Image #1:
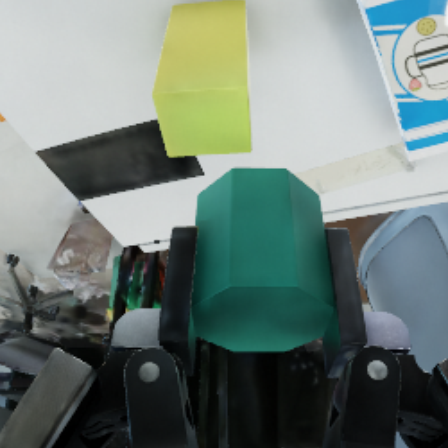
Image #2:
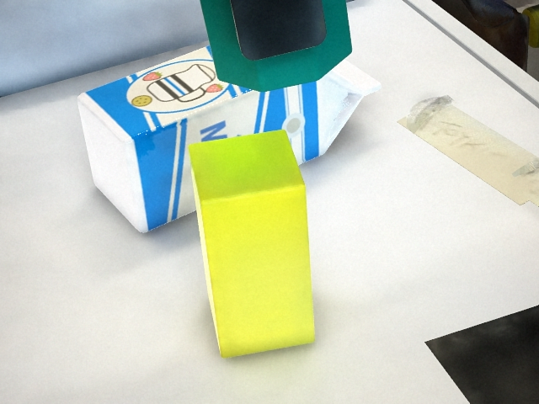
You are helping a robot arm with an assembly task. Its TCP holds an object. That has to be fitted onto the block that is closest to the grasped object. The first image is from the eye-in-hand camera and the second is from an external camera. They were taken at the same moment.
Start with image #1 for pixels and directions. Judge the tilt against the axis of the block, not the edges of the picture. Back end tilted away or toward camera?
toward

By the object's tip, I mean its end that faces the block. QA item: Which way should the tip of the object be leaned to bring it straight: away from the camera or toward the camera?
The tip should be leaned 5° toward the camera.

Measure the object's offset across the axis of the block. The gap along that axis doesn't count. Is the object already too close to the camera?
No

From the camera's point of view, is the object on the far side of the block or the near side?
The far side

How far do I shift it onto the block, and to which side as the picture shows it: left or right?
18 mm to the left

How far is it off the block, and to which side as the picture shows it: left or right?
18 mm to the right

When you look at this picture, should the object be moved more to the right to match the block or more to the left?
left
